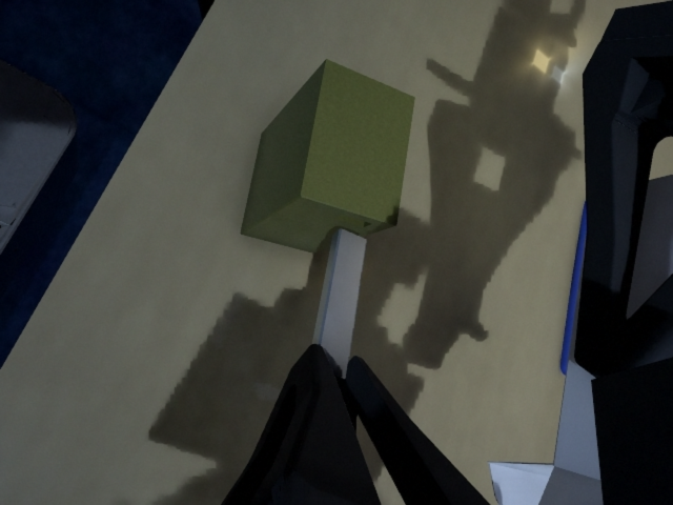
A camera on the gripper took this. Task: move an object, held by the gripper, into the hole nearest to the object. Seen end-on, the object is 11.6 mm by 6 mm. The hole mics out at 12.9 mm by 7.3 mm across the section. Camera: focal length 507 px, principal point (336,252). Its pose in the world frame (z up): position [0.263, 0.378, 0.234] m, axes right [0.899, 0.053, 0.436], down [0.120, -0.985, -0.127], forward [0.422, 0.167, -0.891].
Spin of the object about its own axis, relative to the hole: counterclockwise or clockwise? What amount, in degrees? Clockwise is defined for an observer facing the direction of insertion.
1° counterclockwise
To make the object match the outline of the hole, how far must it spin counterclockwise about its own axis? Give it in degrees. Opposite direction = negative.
-1
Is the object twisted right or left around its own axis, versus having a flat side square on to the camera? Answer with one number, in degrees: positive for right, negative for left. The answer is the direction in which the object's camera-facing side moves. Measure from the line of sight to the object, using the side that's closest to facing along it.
+23
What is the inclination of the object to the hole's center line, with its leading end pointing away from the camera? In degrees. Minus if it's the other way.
+19
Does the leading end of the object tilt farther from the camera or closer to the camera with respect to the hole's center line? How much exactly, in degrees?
19° farther
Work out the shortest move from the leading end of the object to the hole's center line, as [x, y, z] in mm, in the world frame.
[0.2, 0.0, -0.2]
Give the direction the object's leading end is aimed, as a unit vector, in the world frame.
[0.25, 0.92, -0.29]
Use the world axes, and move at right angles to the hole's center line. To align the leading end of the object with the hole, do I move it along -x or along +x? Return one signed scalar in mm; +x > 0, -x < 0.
+0.2
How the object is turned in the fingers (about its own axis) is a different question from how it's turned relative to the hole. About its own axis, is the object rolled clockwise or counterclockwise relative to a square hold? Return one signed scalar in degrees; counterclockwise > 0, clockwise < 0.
+2
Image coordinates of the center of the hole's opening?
(353,221)
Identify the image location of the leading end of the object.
(350,237)
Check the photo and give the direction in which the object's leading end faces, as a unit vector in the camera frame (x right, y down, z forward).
[0.15, -0.84, 0.52]
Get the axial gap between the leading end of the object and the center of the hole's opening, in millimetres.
6.5
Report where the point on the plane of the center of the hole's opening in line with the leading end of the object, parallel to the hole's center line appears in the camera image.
(352,220)
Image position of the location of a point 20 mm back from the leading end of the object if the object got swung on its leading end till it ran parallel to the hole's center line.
(341,290)
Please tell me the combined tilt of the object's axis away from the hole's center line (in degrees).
19
